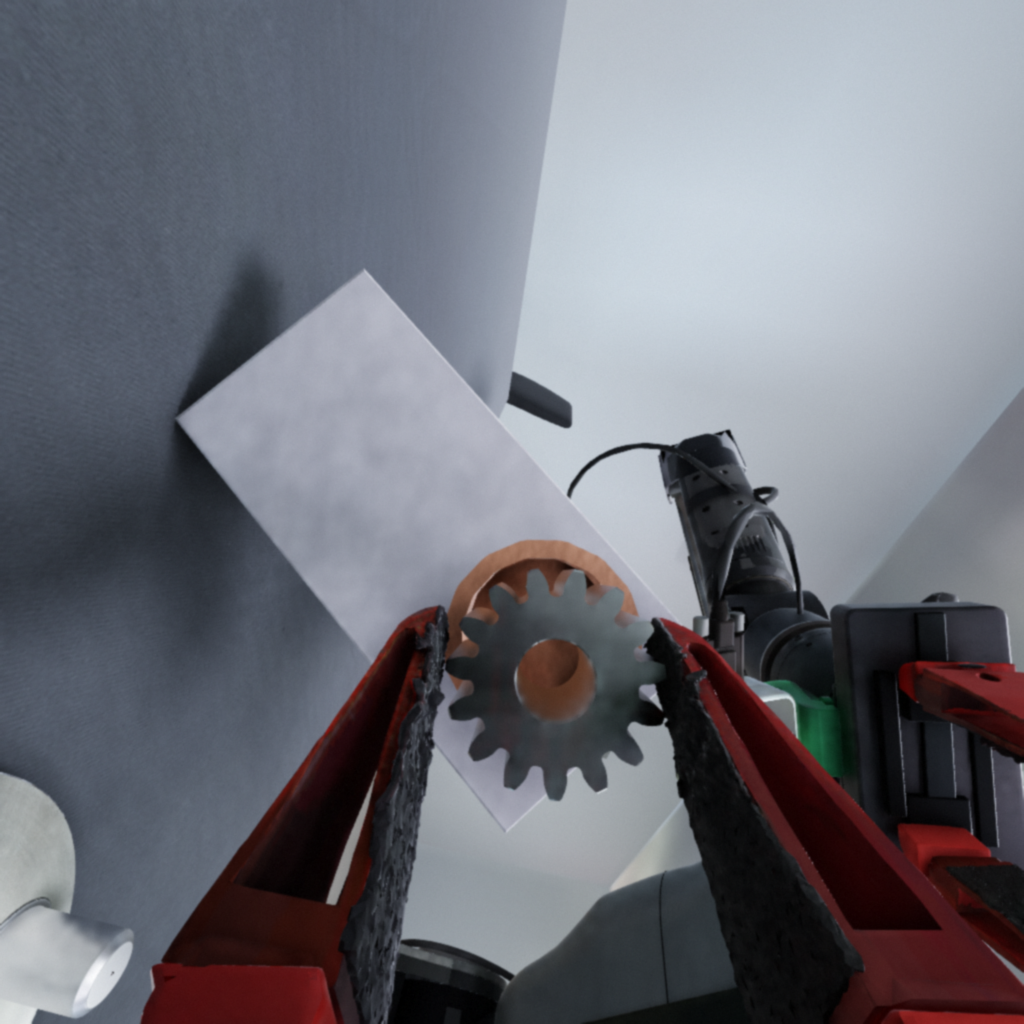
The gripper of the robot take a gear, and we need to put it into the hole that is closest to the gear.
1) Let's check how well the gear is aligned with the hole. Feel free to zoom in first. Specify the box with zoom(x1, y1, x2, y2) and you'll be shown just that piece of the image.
zoom(340, 440, 690, 790)
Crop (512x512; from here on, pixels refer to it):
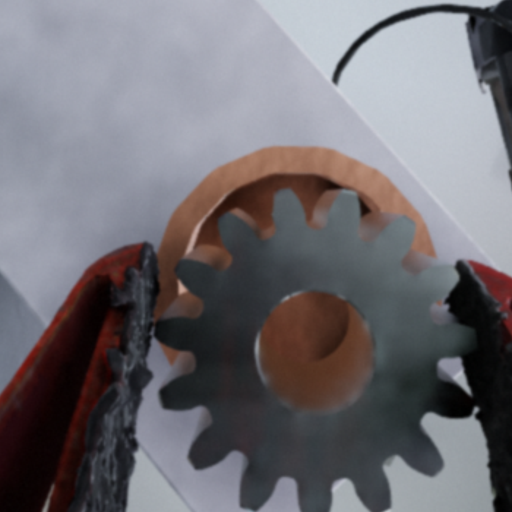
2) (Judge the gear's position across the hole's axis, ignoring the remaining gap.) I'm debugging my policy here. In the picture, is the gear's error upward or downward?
Downward
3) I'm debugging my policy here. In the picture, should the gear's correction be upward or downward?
Upward
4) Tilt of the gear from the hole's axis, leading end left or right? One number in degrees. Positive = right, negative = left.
0
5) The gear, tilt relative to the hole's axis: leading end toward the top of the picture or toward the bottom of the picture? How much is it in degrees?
1 degree down
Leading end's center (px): (304, 315)
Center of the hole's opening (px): (296, 291)
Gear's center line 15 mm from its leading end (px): (310, 334)
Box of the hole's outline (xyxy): [178, 172, 414, 413]
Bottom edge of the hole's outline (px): (297, 416)
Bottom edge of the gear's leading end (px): (305, 450)
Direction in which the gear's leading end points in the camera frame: [0.02, 0.14, 0.99]
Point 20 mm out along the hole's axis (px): (303, 313)
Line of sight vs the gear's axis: 11 degrees
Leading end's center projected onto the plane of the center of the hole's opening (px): (300, 303)
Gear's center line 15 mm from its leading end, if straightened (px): (311, 337)
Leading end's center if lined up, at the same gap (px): (299, 301)
